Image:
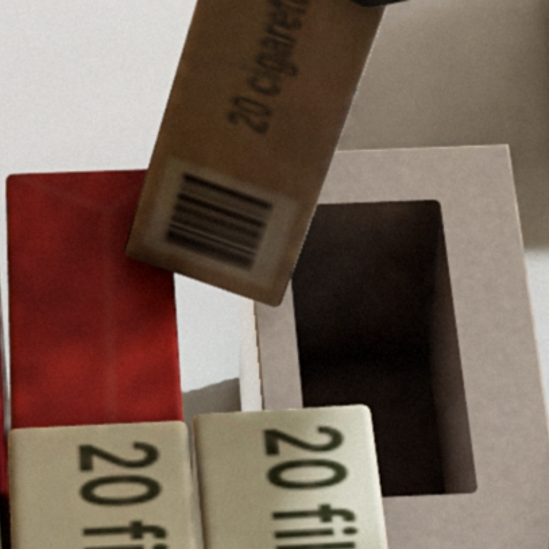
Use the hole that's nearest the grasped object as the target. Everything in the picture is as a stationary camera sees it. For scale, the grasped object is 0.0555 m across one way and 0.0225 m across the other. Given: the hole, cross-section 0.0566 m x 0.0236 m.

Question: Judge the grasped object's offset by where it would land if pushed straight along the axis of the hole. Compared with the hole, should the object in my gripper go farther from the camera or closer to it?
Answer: It should go closer to the camera.

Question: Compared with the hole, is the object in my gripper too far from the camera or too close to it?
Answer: It's too far from the camera.

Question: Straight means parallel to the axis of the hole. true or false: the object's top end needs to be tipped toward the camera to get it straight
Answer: false

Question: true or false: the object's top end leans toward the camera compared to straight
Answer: true

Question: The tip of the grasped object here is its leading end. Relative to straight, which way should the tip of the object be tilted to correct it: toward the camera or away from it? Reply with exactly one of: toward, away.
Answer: toward

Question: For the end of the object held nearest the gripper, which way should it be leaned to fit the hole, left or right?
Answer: left

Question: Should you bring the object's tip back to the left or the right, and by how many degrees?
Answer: The right, 12°

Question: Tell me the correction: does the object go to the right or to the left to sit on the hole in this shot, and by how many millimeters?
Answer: To the right, 18.9 millimeters

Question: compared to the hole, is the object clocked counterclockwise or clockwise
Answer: clockwise
